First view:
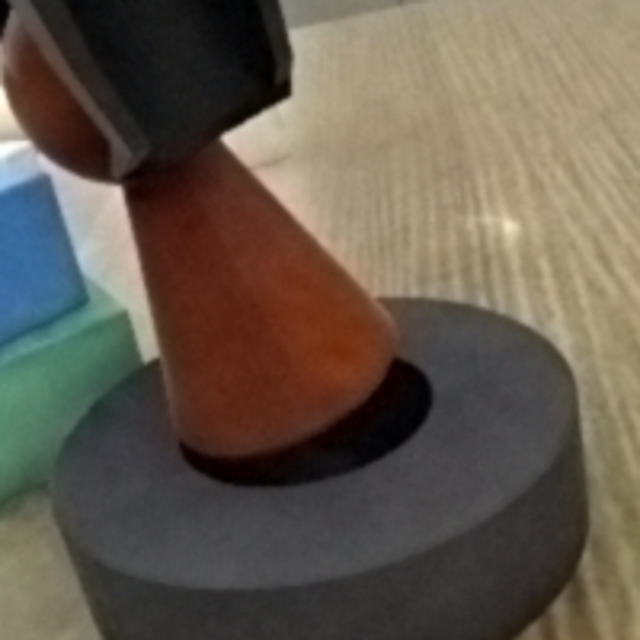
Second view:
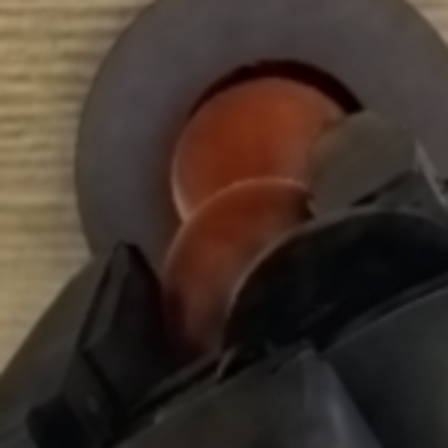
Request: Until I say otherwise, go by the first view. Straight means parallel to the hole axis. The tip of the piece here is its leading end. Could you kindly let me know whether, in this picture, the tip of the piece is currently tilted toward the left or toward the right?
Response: The tip is tilted toward the right.
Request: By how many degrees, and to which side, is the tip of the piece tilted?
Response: 13° to the right
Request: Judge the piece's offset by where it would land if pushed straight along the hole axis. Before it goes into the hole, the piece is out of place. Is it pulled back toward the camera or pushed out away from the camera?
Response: Pushed out
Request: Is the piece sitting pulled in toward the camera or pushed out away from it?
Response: Pushed out away from the camera, 1 mm.
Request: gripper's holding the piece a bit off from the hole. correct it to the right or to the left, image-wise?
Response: to the right
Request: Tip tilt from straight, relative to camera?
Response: 3° away from the camera.
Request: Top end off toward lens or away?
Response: toward
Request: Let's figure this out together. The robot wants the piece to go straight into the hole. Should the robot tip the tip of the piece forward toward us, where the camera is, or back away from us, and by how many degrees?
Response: Forward toward us, 3 degrees.
